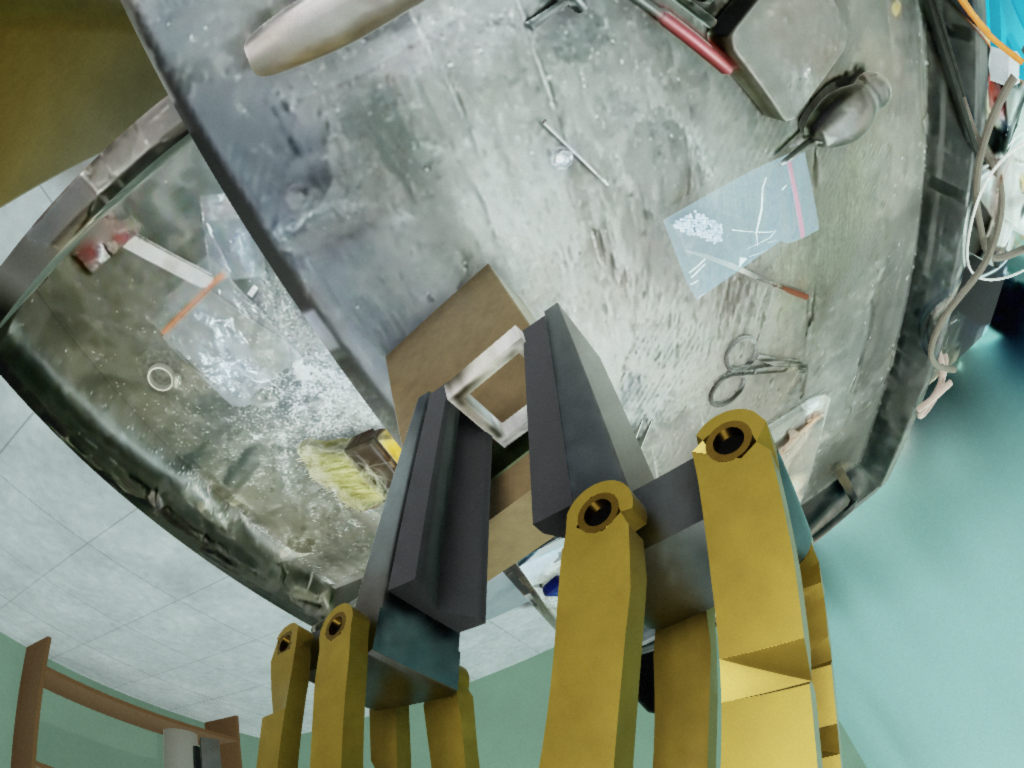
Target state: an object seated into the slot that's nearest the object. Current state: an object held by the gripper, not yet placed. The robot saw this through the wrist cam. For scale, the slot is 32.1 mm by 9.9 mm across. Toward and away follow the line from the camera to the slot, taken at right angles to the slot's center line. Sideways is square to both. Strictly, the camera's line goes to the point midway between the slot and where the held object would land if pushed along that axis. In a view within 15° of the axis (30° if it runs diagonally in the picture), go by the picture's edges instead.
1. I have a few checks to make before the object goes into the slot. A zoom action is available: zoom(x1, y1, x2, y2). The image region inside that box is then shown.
zoom(450, 270, 680, 500)
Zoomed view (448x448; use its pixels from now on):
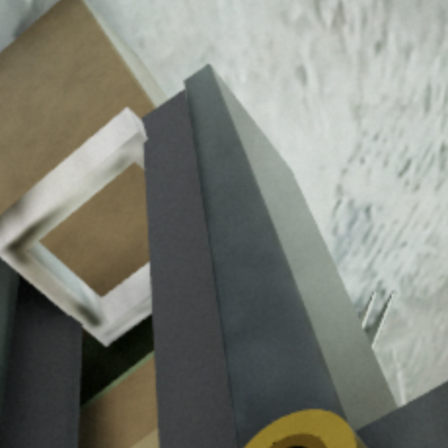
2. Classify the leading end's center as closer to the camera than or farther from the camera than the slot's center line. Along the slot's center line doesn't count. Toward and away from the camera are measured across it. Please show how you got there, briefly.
Leading end at (170, 282), slot at (114, 350)
Gap along the axis ≈ 0.5 mm
Pushed straight in, it lands at (172, 283)
Its miss has a component of 3.3 px closer to the camera
Scale that way ≈ 4.5 px/mm
Offset = 3.3 / 4.5 = 0.7 mm
Final answer: Closer
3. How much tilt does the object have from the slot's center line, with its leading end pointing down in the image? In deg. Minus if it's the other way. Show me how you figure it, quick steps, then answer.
Leading end at (170, 282)
20 mm back along its center line: (89, 215)
If it were straight, that would be at (92, 214)
The difference has a component of 2.6 px down in the image
At about 7.13 px/mm, that's 2.6 / 7.13 = 0.4 mm
Its tail end leans asin(0.4 / 20) = 1° that way, so its leading end points up in the image
Final answer: -1
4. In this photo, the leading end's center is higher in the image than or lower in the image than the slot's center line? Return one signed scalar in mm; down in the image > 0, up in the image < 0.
-13.6
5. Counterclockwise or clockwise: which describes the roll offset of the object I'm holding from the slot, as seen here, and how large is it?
Clockwise, 4°.
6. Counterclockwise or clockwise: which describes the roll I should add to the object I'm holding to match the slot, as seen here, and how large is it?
Counterclockwise, 4°.
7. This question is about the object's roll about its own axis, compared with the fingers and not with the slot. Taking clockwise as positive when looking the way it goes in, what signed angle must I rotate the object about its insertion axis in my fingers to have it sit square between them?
6°
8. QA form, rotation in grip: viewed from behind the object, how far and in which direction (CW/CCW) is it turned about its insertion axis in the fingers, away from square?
6° CCW
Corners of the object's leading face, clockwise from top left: (97, 320), (236, 216), (249, 241), (106, 346)
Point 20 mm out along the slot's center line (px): (31, 290)
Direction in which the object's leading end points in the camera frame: [0.60, 0.51, 0.62]
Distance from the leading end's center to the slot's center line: 13.6 mm
